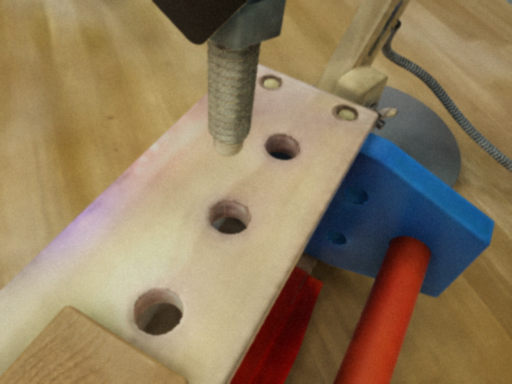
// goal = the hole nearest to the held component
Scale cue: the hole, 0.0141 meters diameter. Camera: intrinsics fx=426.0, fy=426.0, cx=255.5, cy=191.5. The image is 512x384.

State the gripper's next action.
Tilt the held component's back end 6 deg away from the camera, pivoting on its leading end. Move the held component 2 mm right. Then push it straight in.
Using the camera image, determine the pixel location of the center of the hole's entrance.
[230, 216]
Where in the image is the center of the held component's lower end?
[228, 145]
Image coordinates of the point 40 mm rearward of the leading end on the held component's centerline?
[235, 24]
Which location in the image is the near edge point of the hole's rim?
[229, 233]
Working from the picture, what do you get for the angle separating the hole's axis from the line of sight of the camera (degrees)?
35 deg
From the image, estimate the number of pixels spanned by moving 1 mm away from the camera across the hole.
2.4
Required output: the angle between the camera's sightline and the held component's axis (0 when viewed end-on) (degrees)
38 deg
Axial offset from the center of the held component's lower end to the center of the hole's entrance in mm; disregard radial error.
34 mm
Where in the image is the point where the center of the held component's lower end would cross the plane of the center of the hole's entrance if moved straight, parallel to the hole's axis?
[224, 215]
